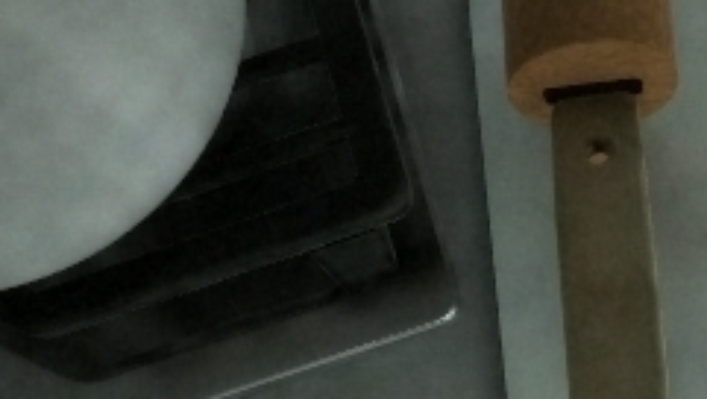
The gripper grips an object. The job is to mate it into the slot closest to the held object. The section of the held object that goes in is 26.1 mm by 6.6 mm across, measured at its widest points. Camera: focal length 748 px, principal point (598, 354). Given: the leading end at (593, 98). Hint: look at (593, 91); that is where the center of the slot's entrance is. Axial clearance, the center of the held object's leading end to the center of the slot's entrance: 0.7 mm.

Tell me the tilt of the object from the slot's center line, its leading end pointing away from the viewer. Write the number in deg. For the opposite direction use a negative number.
+9
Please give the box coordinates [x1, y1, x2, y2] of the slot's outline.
[540, 76, 644, 105]
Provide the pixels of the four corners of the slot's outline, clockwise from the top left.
(540, 89), (642, 76), (644, 93), (546, 105)
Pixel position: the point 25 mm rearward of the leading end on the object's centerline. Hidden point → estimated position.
(599, 172)
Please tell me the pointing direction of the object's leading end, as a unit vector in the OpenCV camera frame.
[-0.07, -0.95, 0.32]
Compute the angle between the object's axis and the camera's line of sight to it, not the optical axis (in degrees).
53
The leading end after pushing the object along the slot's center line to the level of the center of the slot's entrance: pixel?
(593, 96)
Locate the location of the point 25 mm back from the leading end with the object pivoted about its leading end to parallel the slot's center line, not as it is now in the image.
(599, 179)
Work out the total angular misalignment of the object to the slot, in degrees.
9
